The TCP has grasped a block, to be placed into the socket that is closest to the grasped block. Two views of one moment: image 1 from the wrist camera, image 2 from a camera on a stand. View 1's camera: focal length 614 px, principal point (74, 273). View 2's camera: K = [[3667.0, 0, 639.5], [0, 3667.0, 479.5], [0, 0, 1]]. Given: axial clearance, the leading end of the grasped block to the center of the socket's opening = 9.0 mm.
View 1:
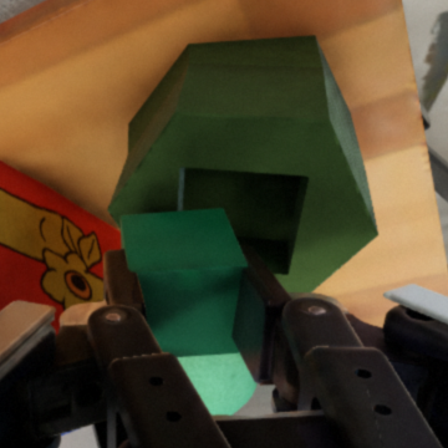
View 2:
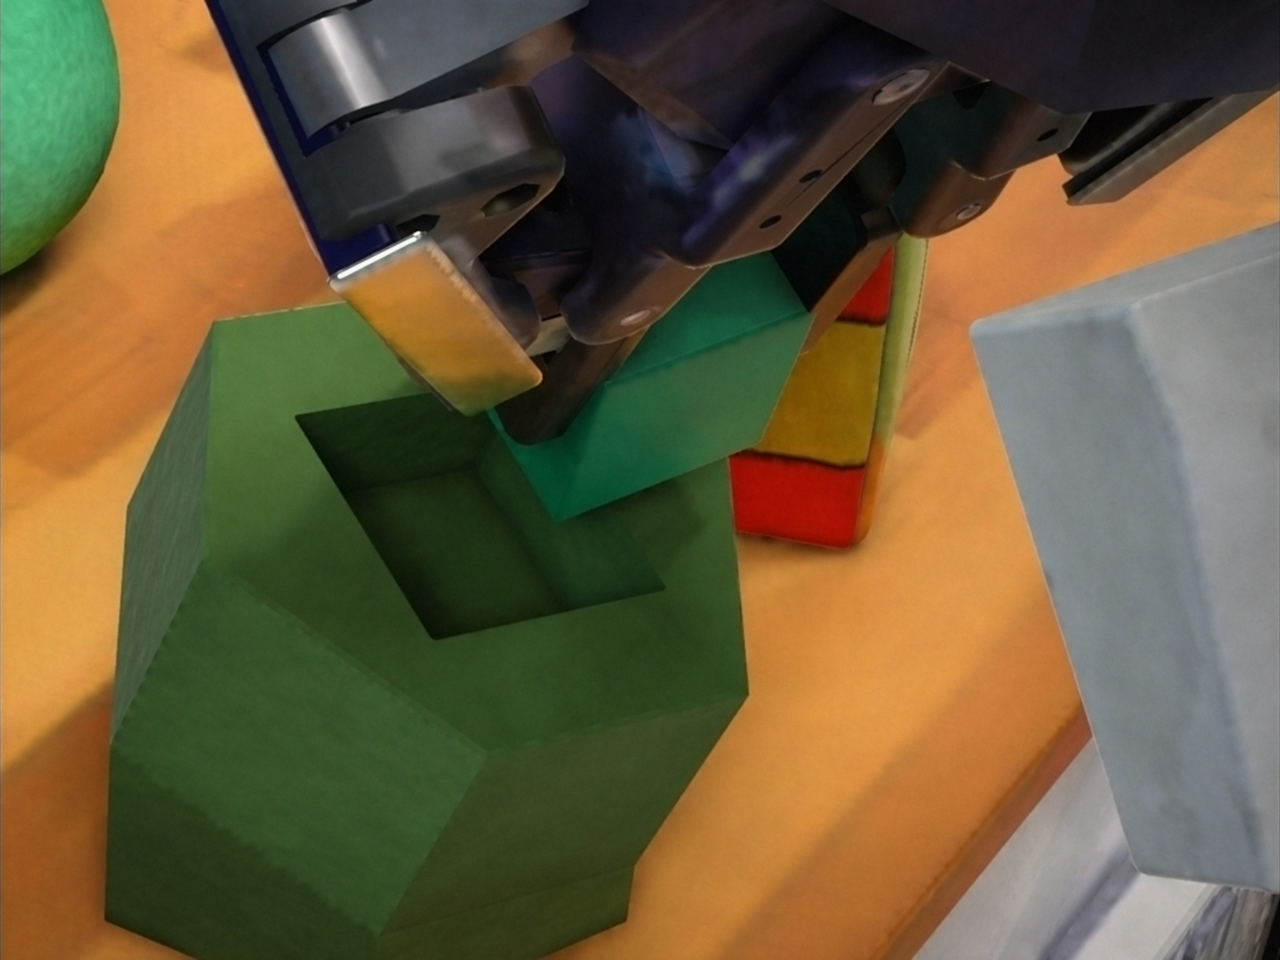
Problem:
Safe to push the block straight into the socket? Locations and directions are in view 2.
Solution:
Not yet. Swing the block's back end 6° right and 15° to the far side, pivoting on its leading end. Shift the block 0.005 m left and 0.018 m to the near side. Then guide it straight in.
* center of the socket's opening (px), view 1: (236, 223)
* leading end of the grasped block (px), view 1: (170, 253)
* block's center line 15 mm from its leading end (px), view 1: (178, 283)
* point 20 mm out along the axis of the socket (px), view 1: (232, 265)
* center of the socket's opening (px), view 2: (481, 503)
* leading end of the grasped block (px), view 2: (599, 389)
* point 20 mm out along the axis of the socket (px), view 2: (545, 389)
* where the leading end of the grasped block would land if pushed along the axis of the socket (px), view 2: (570, 438)
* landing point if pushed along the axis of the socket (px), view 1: (174, 236)
